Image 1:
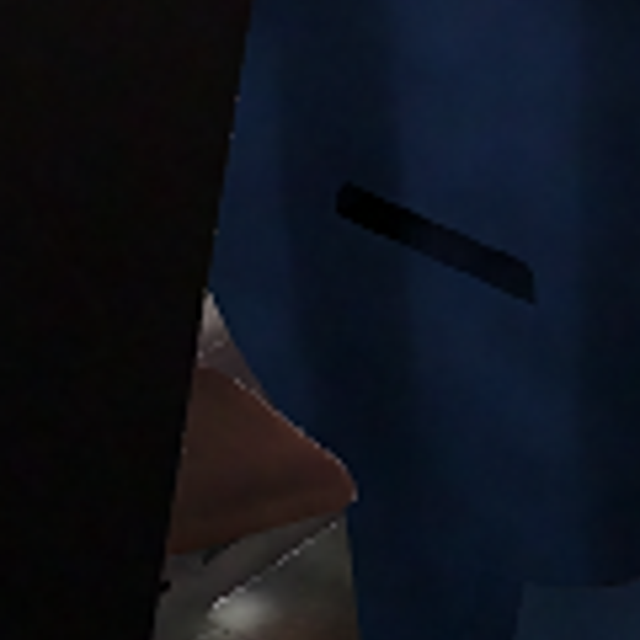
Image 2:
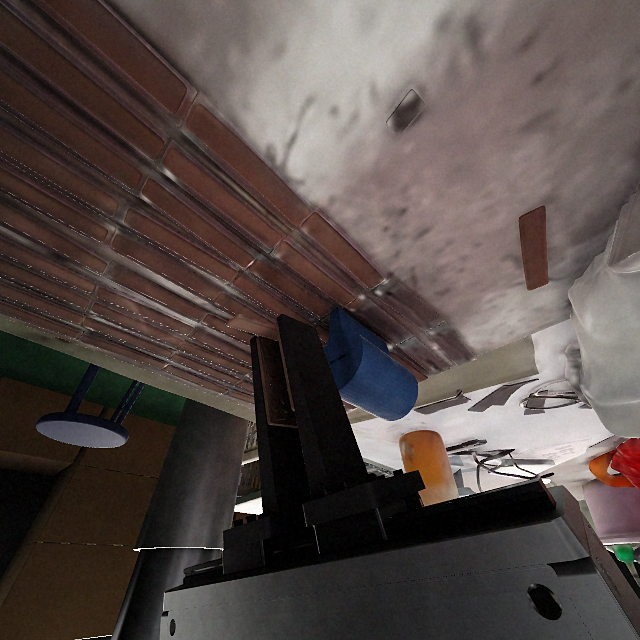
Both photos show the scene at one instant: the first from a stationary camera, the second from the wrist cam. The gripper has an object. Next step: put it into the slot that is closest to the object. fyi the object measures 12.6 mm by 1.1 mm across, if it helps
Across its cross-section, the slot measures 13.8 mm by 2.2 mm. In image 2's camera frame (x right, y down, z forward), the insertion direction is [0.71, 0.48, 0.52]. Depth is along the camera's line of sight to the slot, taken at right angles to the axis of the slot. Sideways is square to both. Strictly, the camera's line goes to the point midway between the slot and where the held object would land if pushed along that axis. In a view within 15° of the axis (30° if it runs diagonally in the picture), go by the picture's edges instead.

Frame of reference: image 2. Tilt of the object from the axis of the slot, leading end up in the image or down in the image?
Up
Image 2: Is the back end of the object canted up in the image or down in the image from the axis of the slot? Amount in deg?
Down, 9°
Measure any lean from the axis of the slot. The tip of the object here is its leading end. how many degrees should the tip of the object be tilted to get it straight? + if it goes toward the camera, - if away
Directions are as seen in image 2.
+15°
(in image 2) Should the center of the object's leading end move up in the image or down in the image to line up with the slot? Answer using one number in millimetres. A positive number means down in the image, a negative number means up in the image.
1
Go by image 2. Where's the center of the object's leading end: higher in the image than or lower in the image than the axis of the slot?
Higher
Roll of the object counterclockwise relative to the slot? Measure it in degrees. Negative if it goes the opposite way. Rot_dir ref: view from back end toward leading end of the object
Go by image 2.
-5
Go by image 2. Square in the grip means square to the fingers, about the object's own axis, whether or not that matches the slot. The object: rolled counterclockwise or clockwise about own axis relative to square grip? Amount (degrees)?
Clockwise, 9°
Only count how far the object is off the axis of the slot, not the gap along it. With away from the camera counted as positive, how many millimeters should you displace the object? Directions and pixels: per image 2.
-4 mm
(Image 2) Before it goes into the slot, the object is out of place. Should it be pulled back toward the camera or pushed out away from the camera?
Pulled back
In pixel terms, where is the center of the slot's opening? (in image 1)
[432, 239]
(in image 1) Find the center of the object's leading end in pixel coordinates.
[287, 423]
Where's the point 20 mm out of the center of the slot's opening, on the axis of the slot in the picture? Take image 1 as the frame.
[135, 408]
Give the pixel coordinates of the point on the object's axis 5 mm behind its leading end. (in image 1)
[208, 439]
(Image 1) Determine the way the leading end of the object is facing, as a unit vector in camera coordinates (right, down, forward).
[0.71, 0.03, 0.70]
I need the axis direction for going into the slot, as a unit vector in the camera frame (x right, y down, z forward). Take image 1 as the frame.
[0.70, -0.27, 0.66]
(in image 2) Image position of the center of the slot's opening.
[337, 359]
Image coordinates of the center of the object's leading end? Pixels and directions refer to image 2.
[321, 347]
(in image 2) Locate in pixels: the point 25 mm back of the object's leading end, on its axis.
[293, 338]
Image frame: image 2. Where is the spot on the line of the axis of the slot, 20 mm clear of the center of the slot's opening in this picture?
[314, 346]
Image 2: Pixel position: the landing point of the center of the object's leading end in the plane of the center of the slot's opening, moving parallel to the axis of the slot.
[334, 355]
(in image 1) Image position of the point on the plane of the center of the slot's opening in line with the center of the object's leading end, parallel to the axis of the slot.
[455, 318]
